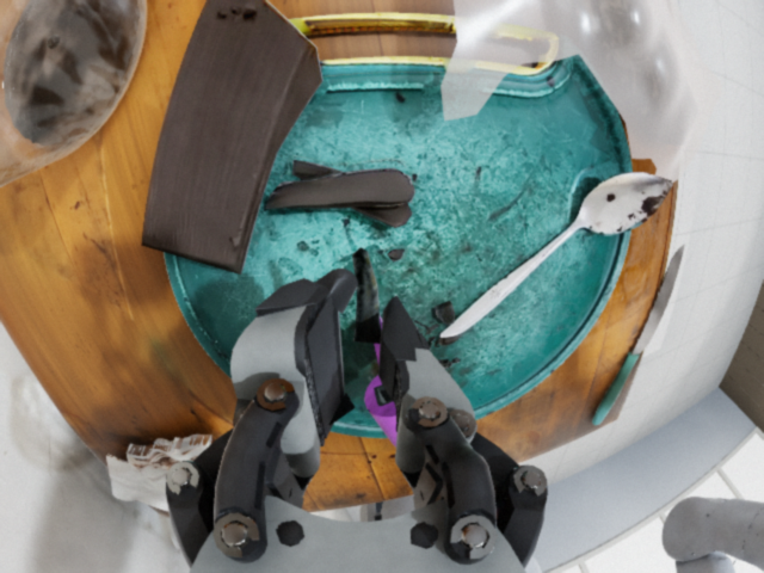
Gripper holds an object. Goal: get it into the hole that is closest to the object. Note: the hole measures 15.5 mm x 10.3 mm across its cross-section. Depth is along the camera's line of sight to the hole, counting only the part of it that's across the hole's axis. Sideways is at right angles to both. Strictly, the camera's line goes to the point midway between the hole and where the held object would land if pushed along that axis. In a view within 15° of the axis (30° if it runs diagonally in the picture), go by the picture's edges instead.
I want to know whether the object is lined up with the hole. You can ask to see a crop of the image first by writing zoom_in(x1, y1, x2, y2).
zoom_in(260, 260, 460, 460)
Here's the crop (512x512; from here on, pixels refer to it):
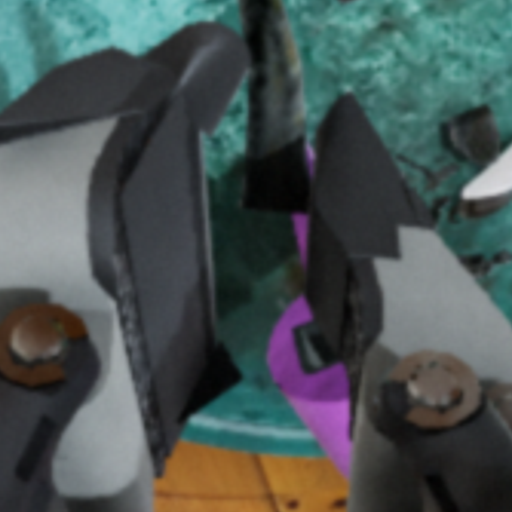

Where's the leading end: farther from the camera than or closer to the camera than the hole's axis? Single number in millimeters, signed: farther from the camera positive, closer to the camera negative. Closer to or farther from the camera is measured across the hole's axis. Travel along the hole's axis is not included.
0.4

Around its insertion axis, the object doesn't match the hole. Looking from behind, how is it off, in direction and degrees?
Clockwise by 16.4°

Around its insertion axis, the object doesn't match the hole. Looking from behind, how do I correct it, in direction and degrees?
Counter-clockwise by 16.4°

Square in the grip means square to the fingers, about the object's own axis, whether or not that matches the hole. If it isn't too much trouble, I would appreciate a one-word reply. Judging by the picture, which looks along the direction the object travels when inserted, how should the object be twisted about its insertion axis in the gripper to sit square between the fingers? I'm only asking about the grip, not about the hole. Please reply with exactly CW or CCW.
CCW

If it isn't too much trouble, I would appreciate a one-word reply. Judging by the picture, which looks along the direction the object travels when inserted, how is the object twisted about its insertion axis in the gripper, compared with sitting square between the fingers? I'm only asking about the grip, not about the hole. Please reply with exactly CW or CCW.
CW

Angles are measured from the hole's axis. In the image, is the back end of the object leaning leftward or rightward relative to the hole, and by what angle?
Rightward, 18.3°

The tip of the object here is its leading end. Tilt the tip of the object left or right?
Right

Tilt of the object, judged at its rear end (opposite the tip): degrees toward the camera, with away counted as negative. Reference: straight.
11.0°

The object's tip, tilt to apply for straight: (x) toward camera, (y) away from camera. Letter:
x

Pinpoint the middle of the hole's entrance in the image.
x=347, y=331

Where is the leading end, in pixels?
x=276, y=204

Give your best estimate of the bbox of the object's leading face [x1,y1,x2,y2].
[240, 191, 311, 218]

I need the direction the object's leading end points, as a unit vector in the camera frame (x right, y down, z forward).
[0.02, 0.82, 0.57]

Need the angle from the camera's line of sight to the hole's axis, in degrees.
45.4°

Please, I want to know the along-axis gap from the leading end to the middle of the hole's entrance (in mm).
30.4 mm

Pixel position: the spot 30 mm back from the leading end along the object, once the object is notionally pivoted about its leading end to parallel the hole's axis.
x=187, y=44

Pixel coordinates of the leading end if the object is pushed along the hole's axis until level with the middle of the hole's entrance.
x=347, y=329
